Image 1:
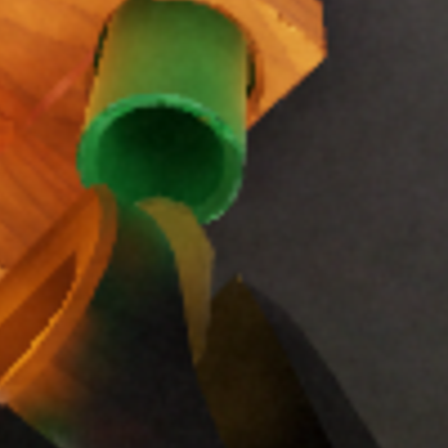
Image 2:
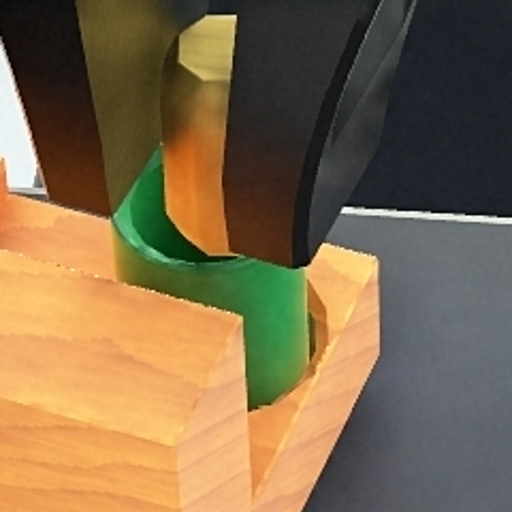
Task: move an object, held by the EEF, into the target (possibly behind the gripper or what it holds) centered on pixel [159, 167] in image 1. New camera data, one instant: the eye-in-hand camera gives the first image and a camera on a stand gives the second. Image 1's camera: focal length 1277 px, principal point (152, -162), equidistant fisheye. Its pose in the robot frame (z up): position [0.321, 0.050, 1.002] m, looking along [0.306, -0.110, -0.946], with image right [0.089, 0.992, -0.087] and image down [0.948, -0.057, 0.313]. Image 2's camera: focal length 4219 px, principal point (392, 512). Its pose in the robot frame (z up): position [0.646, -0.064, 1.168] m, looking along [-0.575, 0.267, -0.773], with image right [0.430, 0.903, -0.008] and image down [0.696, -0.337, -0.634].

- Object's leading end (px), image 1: (159, 226)
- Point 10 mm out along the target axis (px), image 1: (150, 220)
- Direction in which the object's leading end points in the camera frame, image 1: [0.08, -0.35, 0.93]
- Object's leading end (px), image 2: (229, 223)
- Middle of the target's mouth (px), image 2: (205, 198)
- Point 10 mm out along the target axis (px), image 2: (201, 122)
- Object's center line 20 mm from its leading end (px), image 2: (223, 71)
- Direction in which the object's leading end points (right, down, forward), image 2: [-0.01, 0.61, 0.79]
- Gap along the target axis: 2.5 mm
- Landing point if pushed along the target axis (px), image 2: (230, 243)
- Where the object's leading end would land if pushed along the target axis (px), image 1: (161, 213)
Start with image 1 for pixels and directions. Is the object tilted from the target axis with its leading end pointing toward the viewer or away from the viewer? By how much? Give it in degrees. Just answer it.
Toward, 2°
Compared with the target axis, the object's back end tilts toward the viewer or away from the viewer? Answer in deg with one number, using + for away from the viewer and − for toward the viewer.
2
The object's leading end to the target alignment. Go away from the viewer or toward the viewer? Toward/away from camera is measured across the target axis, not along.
Toward
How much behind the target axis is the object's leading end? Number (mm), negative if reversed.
6.0
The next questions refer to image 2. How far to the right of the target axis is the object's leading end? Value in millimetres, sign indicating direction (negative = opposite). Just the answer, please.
2.0
